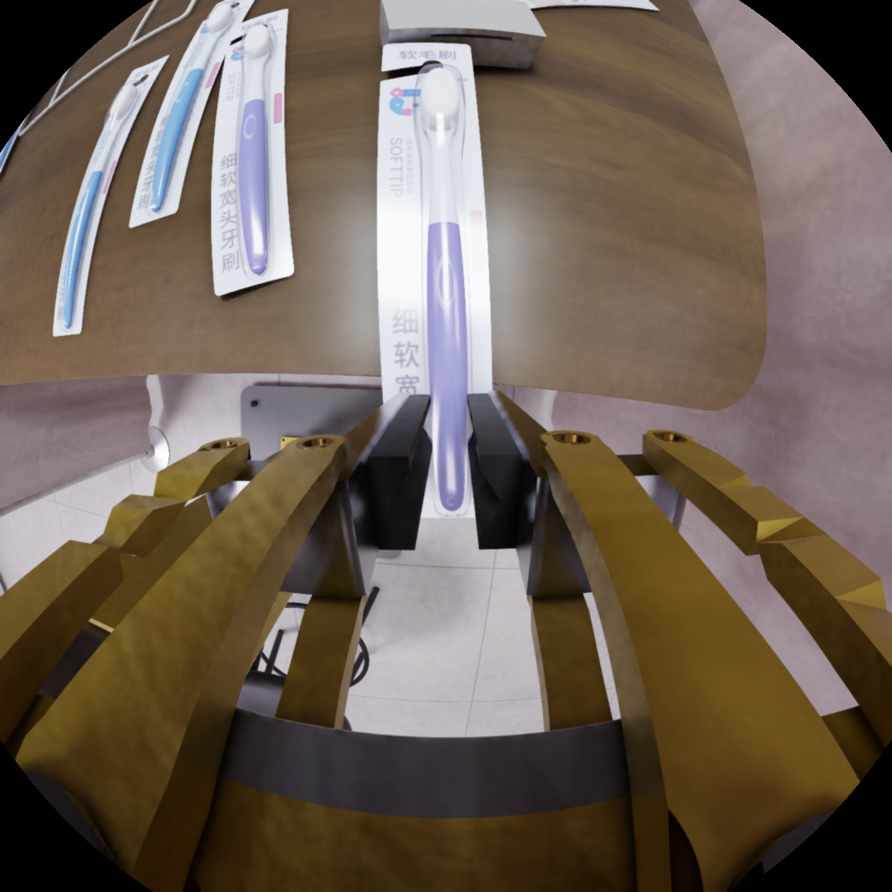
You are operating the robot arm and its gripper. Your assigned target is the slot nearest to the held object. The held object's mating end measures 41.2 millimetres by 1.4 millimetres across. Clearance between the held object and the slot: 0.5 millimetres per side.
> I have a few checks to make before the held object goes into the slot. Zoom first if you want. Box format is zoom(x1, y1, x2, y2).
zoom(230, 0, 540, 310)
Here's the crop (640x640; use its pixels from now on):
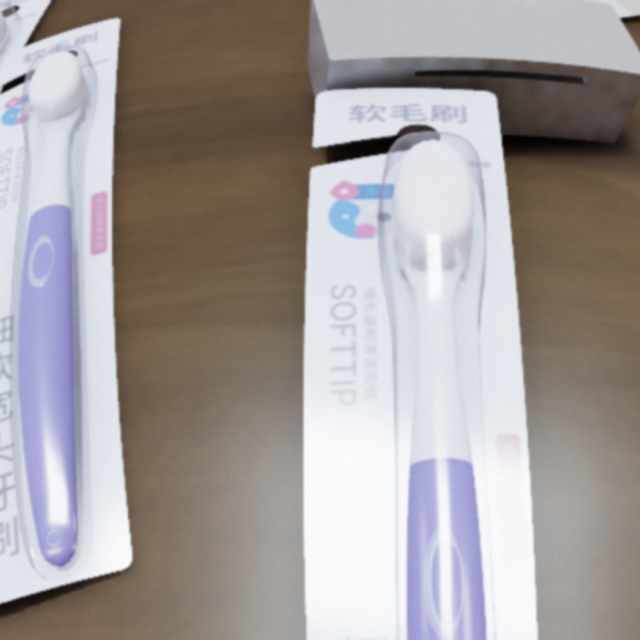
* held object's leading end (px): (406, 88)
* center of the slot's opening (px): (503, 74)
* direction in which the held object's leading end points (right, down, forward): [-0.04, -0.97, -0.23]
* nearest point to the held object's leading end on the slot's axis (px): (506, 82)
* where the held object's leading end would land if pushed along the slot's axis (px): (403, 81)
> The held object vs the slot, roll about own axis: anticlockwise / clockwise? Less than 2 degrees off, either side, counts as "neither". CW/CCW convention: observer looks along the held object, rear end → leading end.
anticlockwise
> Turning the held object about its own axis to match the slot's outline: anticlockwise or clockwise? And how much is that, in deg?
clockwise, 5 degrees
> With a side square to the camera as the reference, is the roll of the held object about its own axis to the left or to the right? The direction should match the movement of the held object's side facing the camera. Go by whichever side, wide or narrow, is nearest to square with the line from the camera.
right
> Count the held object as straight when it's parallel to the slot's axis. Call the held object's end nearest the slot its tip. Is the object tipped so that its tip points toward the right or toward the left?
Its tip points toward the right.
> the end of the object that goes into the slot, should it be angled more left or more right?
left
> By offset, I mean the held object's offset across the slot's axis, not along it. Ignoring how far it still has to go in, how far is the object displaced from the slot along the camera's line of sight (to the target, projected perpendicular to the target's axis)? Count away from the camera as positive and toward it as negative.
-7 mm
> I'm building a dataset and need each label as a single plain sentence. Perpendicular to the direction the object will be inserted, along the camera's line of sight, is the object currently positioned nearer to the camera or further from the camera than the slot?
It is positioned nearer to the camera.
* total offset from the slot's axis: 24 mm
